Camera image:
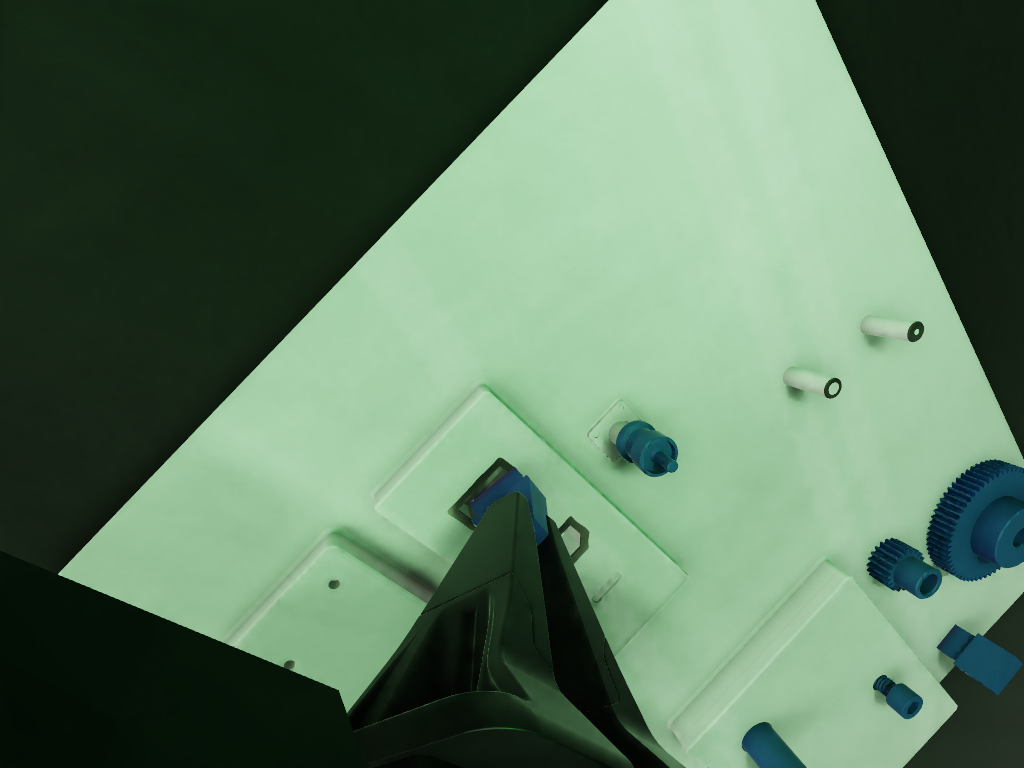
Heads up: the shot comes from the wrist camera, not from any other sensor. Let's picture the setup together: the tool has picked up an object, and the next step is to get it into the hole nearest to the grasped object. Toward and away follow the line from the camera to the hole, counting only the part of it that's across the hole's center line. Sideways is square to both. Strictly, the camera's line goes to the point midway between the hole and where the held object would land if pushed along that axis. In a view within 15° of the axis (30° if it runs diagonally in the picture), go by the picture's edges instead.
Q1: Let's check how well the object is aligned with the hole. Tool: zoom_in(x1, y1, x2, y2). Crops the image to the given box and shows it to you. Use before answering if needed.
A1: zoom_in(430, 440, 540, 550)
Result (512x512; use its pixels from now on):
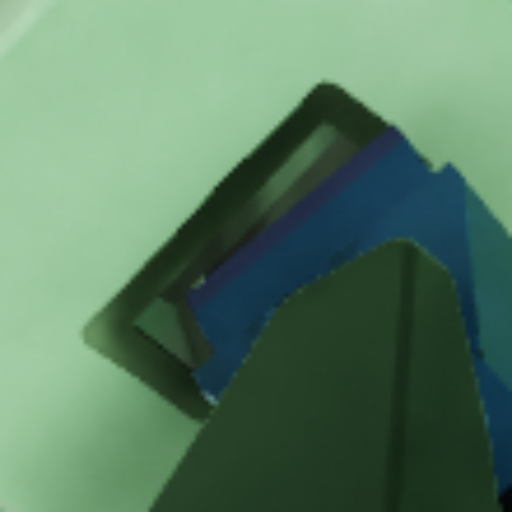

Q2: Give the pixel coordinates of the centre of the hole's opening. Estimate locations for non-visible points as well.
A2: [264, 252]

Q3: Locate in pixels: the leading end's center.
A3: [316, 238]

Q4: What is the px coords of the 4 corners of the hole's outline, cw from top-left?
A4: [325, 118], [398, 180], [205, 384], [128, 326]

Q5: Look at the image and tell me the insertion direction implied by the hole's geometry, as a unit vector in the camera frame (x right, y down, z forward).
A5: [-0.28, -0.26, 0.92]

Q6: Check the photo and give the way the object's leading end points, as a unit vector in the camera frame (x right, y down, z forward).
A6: [-0.33, -0.30, 0.90]

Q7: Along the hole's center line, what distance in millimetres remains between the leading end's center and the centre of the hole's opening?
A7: 1.8 mm

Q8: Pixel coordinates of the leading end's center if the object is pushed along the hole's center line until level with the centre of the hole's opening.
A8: [309, 226]

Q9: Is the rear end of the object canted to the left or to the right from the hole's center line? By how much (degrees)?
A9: 1° right

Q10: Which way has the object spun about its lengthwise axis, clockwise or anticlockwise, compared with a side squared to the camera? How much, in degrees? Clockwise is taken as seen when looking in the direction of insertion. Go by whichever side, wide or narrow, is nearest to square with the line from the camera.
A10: 8° anticlockwise

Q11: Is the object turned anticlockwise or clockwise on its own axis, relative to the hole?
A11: clockwise

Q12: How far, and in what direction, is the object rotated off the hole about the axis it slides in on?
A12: 8 degrees clockwise

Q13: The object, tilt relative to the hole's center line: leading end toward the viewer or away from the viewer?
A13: toward
